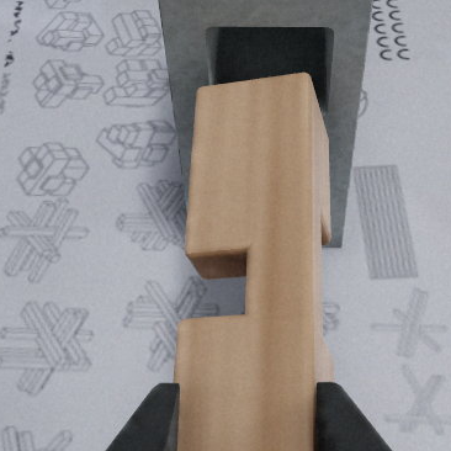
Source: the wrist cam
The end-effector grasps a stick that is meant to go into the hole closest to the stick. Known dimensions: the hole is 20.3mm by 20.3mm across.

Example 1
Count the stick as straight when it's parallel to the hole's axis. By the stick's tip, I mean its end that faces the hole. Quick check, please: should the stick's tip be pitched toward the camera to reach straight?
No
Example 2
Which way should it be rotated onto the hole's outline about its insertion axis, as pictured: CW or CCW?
CW
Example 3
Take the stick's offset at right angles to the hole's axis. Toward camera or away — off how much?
4.9 mm away from the camera.
